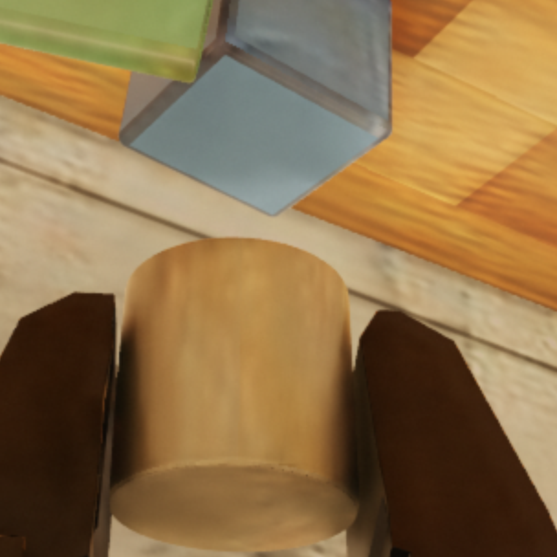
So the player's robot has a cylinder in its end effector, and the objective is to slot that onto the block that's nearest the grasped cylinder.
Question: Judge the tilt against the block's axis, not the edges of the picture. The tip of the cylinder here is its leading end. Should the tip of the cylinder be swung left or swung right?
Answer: It should be swung right.
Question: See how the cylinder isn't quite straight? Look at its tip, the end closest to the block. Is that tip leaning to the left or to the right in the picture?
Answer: Left
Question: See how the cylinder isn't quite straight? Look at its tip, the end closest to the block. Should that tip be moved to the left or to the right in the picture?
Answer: Right
